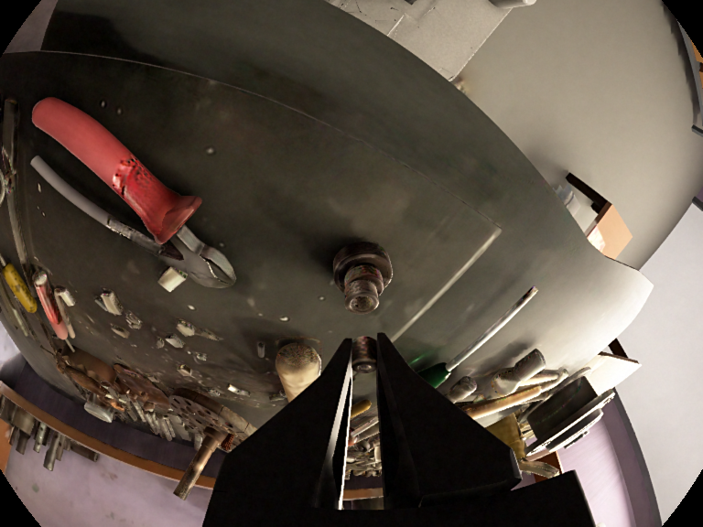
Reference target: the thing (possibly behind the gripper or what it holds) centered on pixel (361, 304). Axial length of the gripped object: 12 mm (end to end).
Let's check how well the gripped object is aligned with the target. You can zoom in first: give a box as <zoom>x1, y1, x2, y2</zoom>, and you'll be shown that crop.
<zoom>280, 260, 410, 390</zoom>
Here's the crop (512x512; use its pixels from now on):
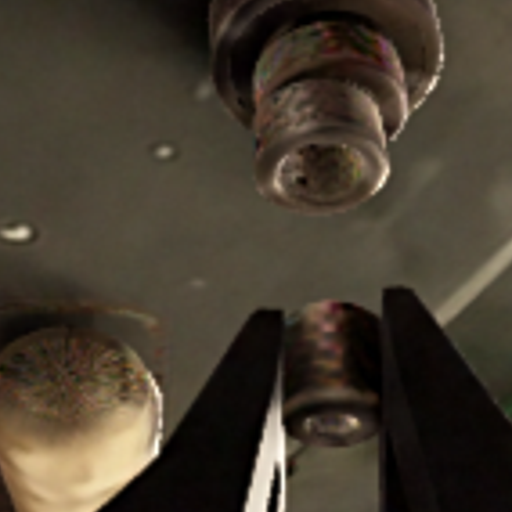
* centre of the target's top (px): [322, 176]
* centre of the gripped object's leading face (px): [332, 326]
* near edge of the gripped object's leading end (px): [328, 296]
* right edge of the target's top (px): [390, 167]
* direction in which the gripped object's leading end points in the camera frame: [0.02, -0.66, 0.75]
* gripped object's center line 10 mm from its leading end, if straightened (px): [341, 406]
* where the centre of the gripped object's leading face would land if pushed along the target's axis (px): [315, 187]
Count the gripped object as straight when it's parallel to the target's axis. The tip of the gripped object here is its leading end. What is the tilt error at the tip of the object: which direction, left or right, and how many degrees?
Right, 5.3°
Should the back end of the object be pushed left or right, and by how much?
Right, 5.3°
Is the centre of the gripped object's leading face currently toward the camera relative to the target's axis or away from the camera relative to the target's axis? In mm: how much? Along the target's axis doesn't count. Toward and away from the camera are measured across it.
away, 1.8 mm
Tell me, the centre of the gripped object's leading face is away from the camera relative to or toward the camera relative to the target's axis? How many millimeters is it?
away, 1.8 mm
